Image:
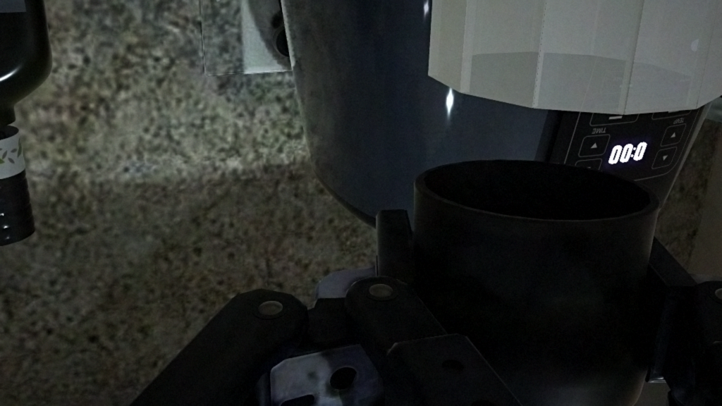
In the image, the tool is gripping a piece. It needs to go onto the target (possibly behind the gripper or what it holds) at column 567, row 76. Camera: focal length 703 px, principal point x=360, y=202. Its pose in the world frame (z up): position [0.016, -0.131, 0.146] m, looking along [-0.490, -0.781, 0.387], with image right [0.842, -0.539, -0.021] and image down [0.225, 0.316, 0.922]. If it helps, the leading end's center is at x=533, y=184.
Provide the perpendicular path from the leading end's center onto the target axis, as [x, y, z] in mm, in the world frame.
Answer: [10.3, 23.2, 0.0]
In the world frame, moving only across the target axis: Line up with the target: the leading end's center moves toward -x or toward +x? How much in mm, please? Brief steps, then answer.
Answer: Move to the right ≈ 3.2 mm, along [0.96, -0.29, 0.00]
Move further from the camera ≈ -25.2 mm, along [-0.29, -0.96, 0.00]
x: 3.2 × 0.96 + -25.2 × -0.29 = 10.4 mm
=> +x, 10.4 mm
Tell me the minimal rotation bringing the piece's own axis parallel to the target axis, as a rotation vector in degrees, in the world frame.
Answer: [5, -3, 0]
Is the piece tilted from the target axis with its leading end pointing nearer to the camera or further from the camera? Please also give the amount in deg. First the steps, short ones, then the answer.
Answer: Leading end at x=533, y=184
30 mm back along its center line: x=520, y=323
If it were straight, that would be at x=517, y=316
The difference has a component of 7.1 px nearer to the camera
At about 2.46 px/mm, that's 7.1 / 2.46 = 2.9 mm
Its rear end leans asin(2.9 / 30) = 6° that way, so its leading end points further from the camera
=> Further, 6°
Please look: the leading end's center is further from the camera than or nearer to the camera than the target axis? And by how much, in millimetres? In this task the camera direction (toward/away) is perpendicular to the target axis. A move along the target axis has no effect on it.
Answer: Further, 25.2 mm
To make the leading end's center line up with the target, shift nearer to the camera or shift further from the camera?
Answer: Nearer
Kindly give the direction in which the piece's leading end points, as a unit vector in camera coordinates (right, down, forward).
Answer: [0.02, -0.96, -0.29]
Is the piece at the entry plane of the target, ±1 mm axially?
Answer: No
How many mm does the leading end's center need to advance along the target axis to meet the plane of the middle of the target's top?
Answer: 27.0 mm
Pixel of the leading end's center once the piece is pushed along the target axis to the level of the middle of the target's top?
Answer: x=550, y=46
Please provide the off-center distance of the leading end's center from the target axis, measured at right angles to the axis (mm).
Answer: 25.4 mm
